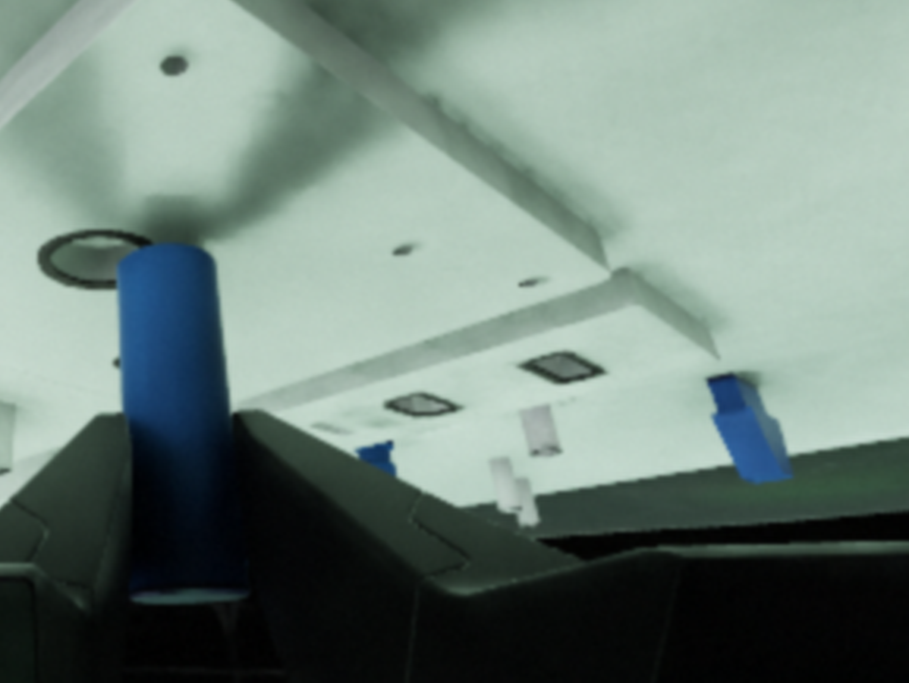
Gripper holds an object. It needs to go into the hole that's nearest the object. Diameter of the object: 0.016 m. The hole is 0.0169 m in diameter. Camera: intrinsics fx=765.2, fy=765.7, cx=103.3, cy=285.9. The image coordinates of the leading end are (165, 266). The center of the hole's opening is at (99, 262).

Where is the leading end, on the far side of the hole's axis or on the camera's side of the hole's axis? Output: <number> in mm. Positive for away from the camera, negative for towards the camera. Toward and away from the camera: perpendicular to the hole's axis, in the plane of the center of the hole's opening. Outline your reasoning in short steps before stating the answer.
Leading end at (165, 266), hole at (99, 262)
Gap along the axis ≈ 6.1 mm
Pushed straight in, it lands at (164, 233)
Its miss has a component of 28.1 px towards the camera
Scale that way ≈ 2.92 px/mm
Offset = 28.1 / 2.92 = 9.6 mm
So: -9.6
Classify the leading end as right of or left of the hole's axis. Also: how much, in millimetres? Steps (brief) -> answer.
Leading end at (165, 266), hole at (99, 262)
Gap along the axis ≈ 6.1 mm
Pushed straight in, it lands at (164, 233)
Its miss has a component of 65.5 px right
Scale that way ≈ 5.91 px/mm
Offset = 65.5 / 5.91 = 11.1 mm
So: right, 11.1 mm
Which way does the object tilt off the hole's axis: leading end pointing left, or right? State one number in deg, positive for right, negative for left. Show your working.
Leading end at (165, 266)
30 mm back along its center line: (178, 452)
If it were straight, that would be at (173, 452)
The difference has a component of 5.8 px right
At about 7.05 px/mm, that's 5.8 / 7.05 = 0.8 mm
Its back end leans asin(0.8 / 30) = 2° that way, so its leading end points left
So: -2
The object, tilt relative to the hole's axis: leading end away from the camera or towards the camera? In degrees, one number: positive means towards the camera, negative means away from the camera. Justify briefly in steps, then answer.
Leading end at (165, 266)
30 mm back along its center line: (178, 452)
If it were straight, that would be at (173, 452)
The difference has a component of 0.3 px away from the camera
At about 1.83 px/mm, that's 0.3 / 1.83 = 0.2 mm
Its back end leans asin(0.2 / 30) = 0° that way
So: 0
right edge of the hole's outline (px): (148, 261)
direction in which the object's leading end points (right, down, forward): [-0.02, -0.89, 0.45]
